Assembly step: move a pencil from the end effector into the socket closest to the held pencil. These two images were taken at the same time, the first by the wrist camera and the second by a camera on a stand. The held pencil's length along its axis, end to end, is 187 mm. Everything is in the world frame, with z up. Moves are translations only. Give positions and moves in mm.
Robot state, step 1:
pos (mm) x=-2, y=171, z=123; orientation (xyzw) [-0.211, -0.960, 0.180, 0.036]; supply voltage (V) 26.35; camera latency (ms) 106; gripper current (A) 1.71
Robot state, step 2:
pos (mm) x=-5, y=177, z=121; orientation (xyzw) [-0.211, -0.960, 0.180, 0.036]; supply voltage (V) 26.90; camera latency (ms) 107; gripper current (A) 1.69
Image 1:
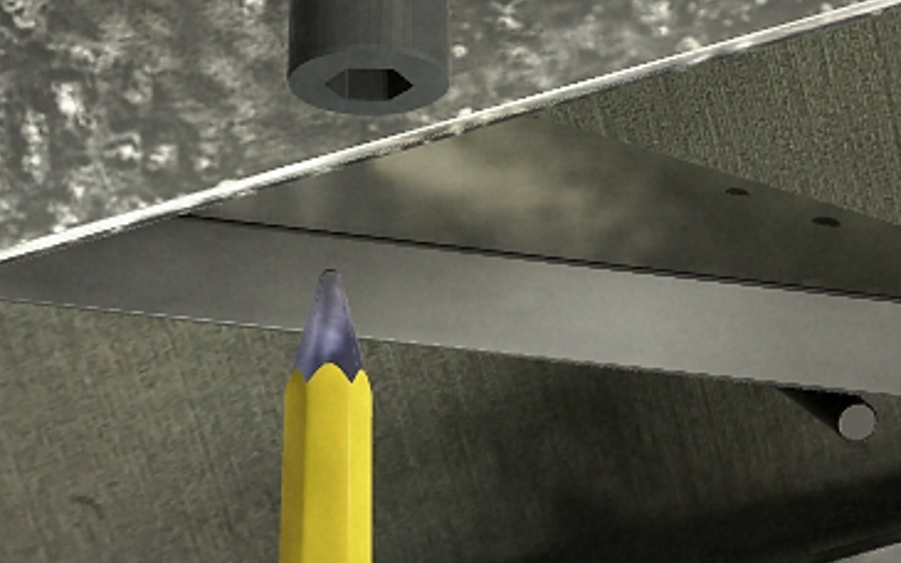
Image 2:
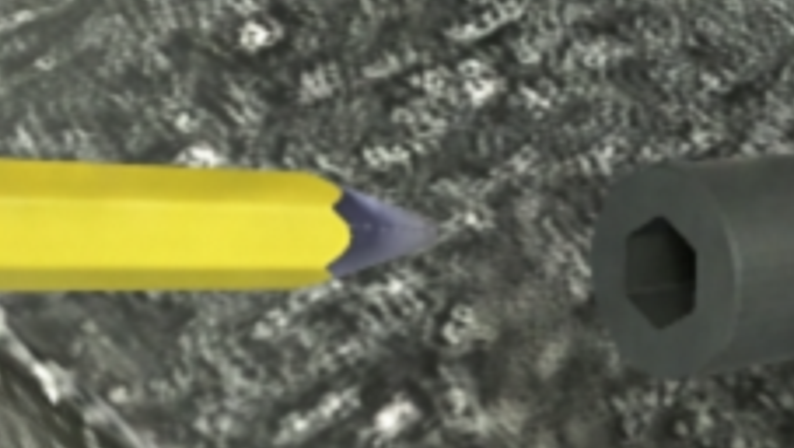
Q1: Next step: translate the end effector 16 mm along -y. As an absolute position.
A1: x=-5, y=161, z=121
